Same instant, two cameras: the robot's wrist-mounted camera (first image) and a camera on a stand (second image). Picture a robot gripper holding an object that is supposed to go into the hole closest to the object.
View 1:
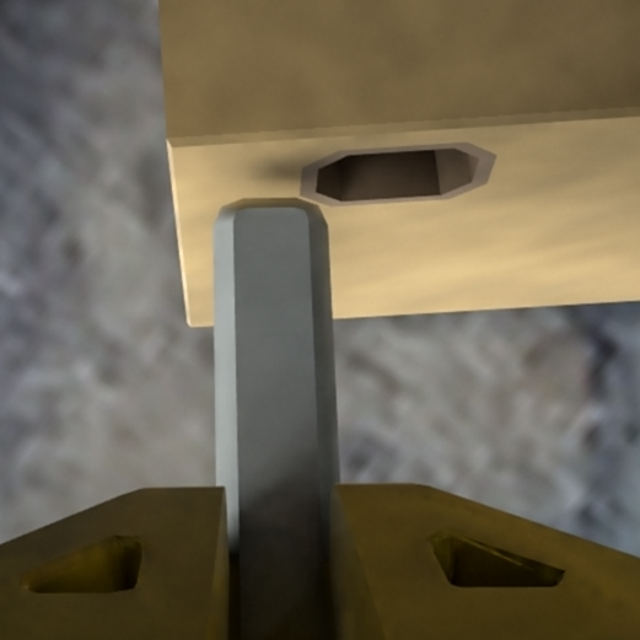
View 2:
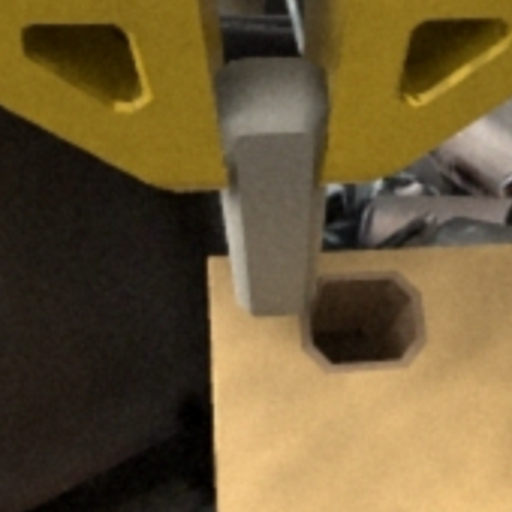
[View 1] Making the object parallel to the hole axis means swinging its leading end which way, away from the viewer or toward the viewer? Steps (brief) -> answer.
If it were straight, the object would be seen about 69° from end-on
It's seen about 66° from end-on
Its back end leans 69 - 66 = 3° toward the viewer, so its leading end points away from the viewer
Answer: toward
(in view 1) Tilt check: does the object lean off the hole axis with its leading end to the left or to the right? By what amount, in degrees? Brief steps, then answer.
Leading end at (269, 206)
20 mm back along its center line: (278, 518)
If it were straight, that would be at (296, 523)
The difference has a component of 16.1 px to the left
At about 17.11 px/mm, that's 16.1 / 17.11 = 0.9 mm
Its back end leans asin(0.9 / 20) = 3° that way, so its leading end points to the right
Answer: right, 3 degrees
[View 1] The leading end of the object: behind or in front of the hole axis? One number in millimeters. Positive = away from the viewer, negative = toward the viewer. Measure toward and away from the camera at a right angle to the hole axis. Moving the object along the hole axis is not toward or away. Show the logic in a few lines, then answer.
View 1: leading end at (269, 206), hole at (396, 175)
View 2: leading end at (275, 294), hole at (362, 320)
Let g be the gap along the axis, d the offset away from view 1's camera, and s the offset to the right in view 1
s ≈ -8.3 mm
In view 1 it looks 1.1 mm out along the axis: 0.93 g + 0.36 d + 0.01 s = 1.1
In view 2 it looks -2.0 mm out along the axis: 0.29 g - 0.74 d + 0.61 s = -2.0
Solving: g = 2.5 mm, d = -3.2 mm
Answer: -3.2
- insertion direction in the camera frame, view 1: [-0.04, -0.91, 0.41]
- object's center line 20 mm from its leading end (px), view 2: (273, 200)
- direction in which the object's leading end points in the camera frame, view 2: [-0.10, 0.41, 0.91]
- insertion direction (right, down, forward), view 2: [-0.16, 0.35, 0.92]
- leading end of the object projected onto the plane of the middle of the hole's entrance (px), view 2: (274, 301)
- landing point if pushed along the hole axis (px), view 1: (266, 170)
